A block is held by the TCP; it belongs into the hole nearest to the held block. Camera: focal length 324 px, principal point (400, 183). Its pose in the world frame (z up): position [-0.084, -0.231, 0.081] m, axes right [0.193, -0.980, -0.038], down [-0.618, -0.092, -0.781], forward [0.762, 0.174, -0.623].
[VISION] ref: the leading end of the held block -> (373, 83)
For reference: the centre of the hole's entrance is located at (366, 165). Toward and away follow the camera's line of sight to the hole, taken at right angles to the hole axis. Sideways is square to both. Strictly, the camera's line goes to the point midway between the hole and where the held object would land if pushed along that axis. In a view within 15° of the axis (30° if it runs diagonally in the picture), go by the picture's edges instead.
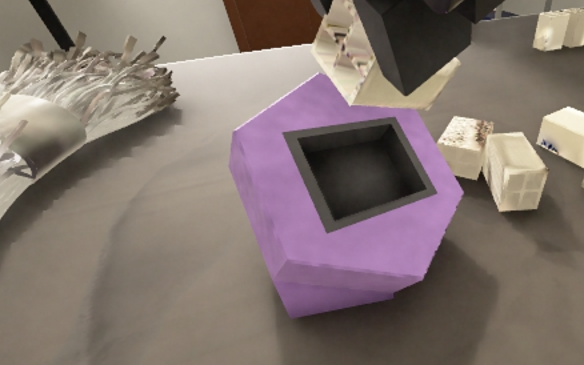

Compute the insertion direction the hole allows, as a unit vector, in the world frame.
[0.21, 0.54, -0.81]
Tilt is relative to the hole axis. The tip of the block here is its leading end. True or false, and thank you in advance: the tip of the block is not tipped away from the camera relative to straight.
True
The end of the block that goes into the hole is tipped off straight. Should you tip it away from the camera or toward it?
away
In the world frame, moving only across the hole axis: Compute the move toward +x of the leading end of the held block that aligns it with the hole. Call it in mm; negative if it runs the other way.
-7.8
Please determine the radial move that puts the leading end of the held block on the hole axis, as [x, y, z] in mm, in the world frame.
[-7.8, -6.6, -6.4]
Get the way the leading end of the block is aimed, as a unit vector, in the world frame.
[-0.06, 0.53, -0.84]
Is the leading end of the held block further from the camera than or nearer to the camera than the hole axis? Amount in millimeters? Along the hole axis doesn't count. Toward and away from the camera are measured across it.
Further, 7.5 mm
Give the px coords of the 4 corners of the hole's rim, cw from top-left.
(296, 138), (391, 123), (427, 189), (334, 220)
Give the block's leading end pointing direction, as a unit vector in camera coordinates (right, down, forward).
[-0.50, 0.64, 0.58]
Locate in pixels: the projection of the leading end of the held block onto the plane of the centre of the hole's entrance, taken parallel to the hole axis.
(348, 127)
